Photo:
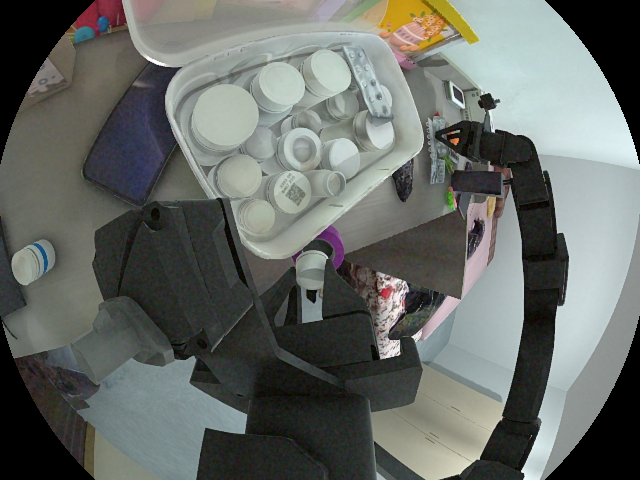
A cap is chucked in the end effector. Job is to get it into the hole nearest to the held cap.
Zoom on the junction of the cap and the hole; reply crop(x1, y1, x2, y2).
crop(250, 210, 350, 310)
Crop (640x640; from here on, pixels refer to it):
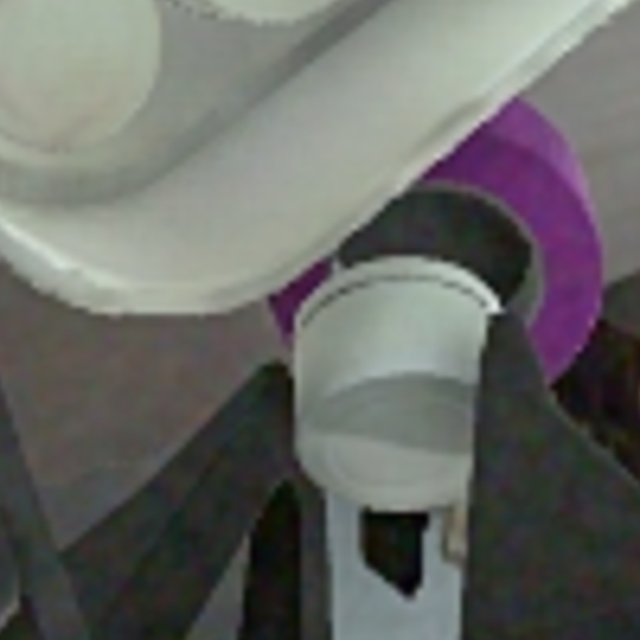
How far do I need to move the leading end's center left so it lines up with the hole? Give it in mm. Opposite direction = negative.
-4.5
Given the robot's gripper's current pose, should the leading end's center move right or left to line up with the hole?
right
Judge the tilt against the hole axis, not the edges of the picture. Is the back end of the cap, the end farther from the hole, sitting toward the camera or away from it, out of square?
Away from it
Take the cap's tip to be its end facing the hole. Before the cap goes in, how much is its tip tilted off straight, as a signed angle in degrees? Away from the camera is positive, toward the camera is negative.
-17°
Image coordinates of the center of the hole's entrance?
[435, 282]
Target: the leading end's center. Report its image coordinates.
[399, 335]
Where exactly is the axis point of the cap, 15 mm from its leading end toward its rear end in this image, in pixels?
[405, 428]
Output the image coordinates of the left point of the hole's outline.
[333, 280]
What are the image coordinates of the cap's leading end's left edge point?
[293, 338]
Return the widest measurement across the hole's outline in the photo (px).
204 px
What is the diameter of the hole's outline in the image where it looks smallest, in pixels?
180 px
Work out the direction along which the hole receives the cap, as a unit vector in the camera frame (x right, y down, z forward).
[-0.01, -0.40, 0.92]
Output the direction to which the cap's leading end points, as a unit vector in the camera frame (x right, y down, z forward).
[-0.07, -0.65, 0.76]
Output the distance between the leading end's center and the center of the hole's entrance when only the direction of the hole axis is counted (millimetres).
16.0 mm
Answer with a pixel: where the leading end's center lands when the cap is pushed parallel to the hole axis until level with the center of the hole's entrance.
[401, 276]
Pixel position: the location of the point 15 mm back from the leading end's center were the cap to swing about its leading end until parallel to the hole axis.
[397, 399]
